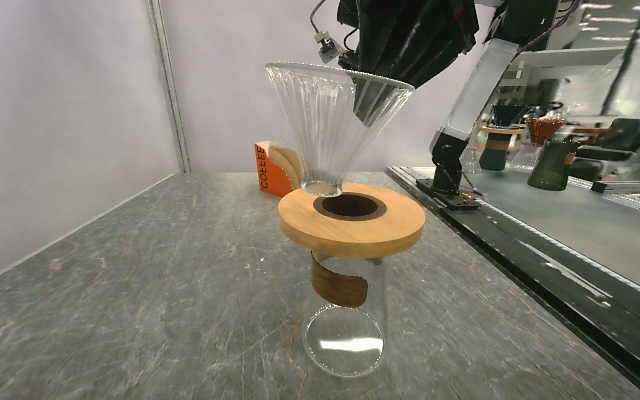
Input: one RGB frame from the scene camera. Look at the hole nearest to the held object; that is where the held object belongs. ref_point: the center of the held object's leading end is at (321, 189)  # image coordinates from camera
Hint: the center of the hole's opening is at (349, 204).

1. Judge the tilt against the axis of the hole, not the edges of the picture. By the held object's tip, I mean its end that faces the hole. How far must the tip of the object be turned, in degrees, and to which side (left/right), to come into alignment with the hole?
8 degrees, right
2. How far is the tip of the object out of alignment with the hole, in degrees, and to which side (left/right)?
8 degrees, left
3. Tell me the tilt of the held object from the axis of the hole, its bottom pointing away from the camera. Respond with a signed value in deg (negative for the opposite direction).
1
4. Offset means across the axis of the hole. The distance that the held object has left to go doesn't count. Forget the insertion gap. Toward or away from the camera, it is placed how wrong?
Too much toward the camera
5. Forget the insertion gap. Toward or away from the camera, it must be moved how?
Away from the camera
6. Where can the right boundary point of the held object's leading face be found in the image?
(342, 192)
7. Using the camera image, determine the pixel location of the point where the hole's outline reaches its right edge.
(377, 205)
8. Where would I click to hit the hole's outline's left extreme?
(321, 203)
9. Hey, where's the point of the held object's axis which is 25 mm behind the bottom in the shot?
(326, 158)
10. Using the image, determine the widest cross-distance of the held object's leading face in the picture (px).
43
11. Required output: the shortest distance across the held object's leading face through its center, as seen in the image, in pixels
15
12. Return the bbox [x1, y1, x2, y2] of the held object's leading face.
[300, 181, 342, 197]
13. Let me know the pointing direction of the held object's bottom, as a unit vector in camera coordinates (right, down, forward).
[-0.15, 0.91, 0.39]
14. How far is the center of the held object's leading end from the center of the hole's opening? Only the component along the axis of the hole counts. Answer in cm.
1.7 cm
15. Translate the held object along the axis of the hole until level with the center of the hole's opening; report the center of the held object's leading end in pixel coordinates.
(320, 208)
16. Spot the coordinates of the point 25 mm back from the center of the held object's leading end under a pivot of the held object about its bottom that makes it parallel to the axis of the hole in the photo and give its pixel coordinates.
(321, 157)
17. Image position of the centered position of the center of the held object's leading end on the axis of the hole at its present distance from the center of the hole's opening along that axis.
(350, 185)
